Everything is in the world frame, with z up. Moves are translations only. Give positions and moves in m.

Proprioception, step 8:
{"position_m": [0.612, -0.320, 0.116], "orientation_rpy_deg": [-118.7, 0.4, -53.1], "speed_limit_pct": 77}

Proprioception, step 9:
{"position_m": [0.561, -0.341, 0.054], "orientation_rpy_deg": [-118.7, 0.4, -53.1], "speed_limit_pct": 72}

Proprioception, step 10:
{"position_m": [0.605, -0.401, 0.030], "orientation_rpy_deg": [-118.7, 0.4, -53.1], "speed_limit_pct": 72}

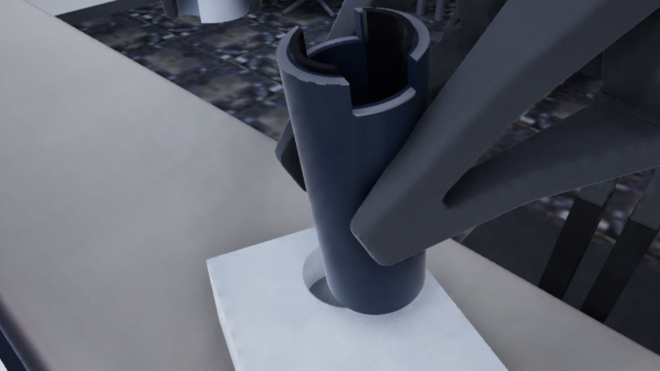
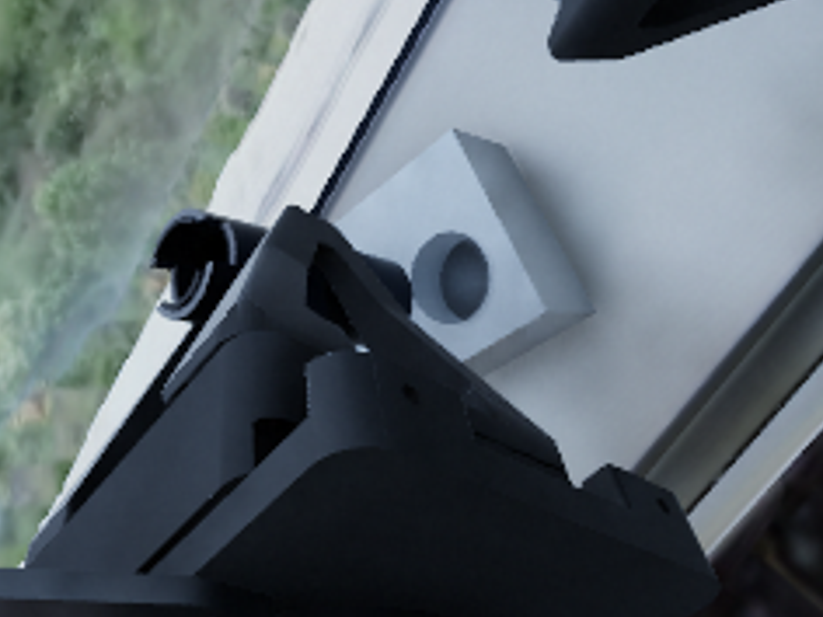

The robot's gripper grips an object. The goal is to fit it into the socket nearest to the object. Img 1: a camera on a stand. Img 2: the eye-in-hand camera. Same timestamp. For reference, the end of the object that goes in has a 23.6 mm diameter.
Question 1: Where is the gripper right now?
[0.605, -0.401, 0.030]
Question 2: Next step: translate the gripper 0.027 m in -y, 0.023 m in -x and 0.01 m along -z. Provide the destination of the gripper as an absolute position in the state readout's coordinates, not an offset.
[0.582, -0.428, 0.020]
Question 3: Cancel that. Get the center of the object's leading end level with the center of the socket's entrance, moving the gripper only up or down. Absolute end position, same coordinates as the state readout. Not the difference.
[0.605, -0.401, 0.016]
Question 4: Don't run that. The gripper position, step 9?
[0.561, -0.341, 0.054]
